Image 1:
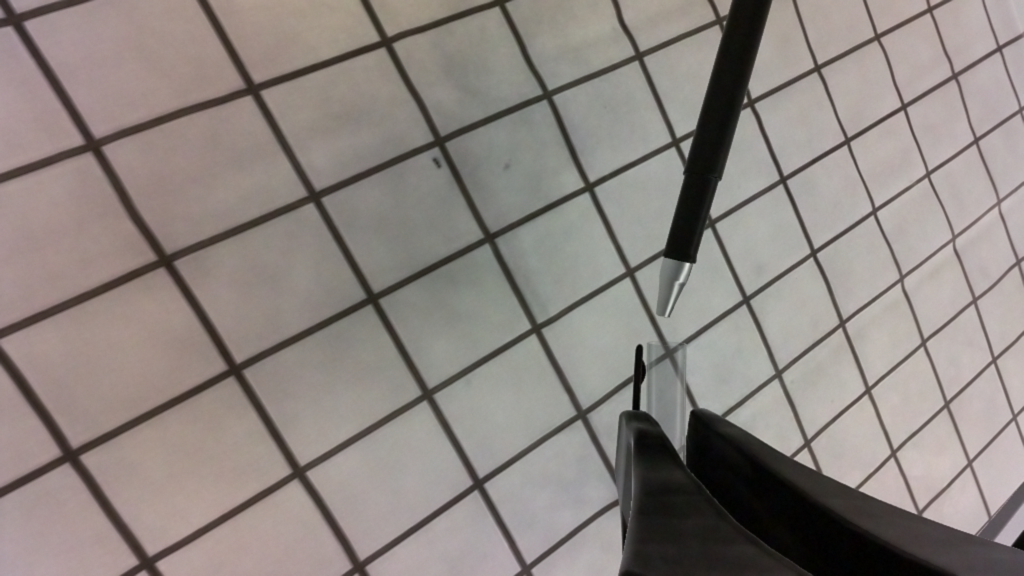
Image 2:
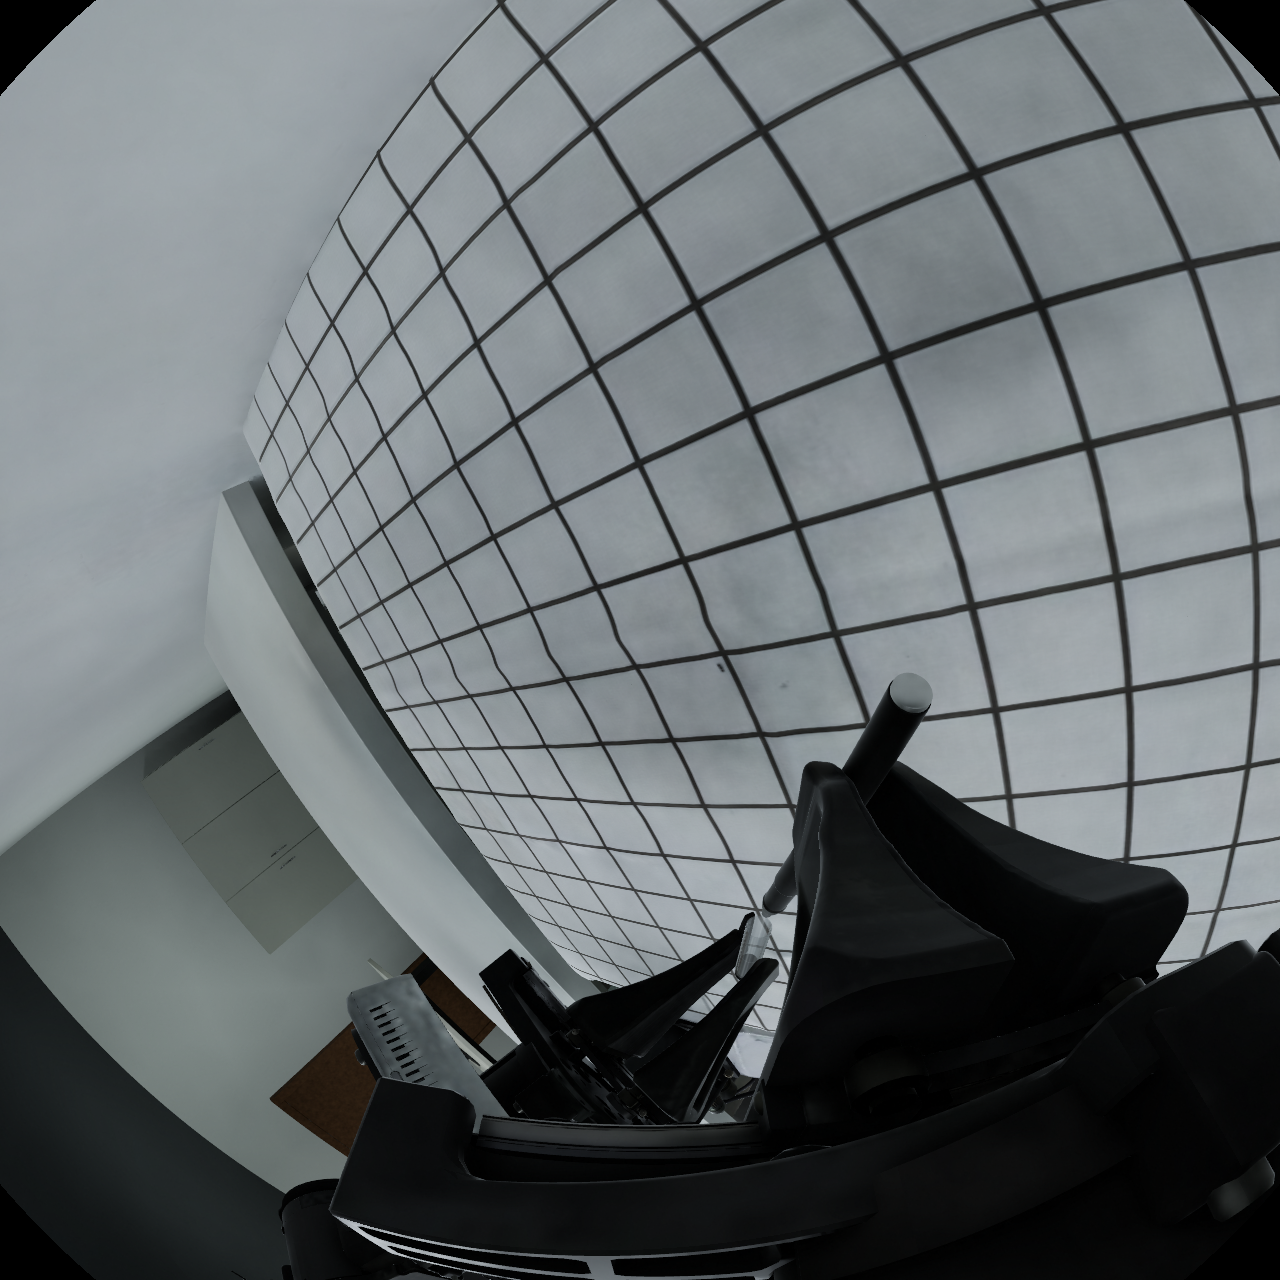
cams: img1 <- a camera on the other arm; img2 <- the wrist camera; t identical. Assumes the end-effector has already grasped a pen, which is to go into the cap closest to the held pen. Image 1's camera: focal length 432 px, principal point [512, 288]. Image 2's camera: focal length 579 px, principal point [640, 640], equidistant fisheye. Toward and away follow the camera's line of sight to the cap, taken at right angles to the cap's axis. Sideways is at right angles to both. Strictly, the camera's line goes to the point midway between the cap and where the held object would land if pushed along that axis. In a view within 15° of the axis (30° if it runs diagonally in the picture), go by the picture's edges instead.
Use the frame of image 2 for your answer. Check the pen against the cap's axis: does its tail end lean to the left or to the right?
right

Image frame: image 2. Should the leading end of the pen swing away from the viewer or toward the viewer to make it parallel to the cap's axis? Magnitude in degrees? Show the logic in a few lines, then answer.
If it were straight, the pen would be seen about 31° from end-on
It's seen about 18° from end-on
Its tail end leans 31 - 18 = 13° toward the viewer, so its leading end points away from the viewer
Answer: 13 deg toward

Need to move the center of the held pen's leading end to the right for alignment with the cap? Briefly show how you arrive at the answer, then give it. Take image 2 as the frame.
Leading end at [766, 913], cap at [759, 926]
Gap along the axis ≈ 6.8 mm
Pushed straight in, it lands at [763, 922]
Its miss has a component of 3.1 px to the right
Scale that way ≈ 2.71 px/mm
Offset = 3.1 / 2.71 = 1.1 mm
Answer: no

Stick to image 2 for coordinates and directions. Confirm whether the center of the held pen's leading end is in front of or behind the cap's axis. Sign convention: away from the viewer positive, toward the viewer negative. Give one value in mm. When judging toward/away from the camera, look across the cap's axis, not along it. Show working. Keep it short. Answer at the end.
Image 2: leading end at [766, 913], cap at [759, 926]
Image 1: leading end at [662, 316], cap at [666, 343]
Let g be the gap along the axis, d the offset away from image 2's camera, and s the offset to the right in image 2
s ≈ 1.1 mm
In image 2 it looks 5.4 mm out along the axis: 0.49 g + 0.87 d = 5.4
In image 1 it looks 7.0 mm out along the axis: 0.99 g + 0.07 d + 0.08 s = 7.0
Solving: g = 6.8 mm, d = 2.4 mm
Answer: 2.4
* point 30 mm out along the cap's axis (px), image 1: [667, 227]
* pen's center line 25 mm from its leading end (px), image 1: [688, 223]
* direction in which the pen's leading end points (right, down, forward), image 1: [-0.22, 0.96, 0.15]
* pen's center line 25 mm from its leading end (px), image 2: [781, 893]
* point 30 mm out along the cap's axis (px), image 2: [771, 883]
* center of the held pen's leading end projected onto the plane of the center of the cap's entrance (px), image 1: [662, 342]

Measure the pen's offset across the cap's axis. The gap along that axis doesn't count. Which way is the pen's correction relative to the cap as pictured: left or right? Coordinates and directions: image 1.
Right

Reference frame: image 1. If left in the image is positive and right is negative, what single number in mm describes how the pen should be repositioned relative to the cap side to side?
-1.0 mm

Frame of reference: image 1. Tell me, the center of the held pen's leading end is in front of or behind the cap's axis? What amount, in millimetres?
2.5 mm behind

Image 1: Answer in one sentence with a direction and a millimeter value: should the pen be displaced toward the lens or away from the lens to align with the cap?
It should be displaced 2.5 mm toward the lens.
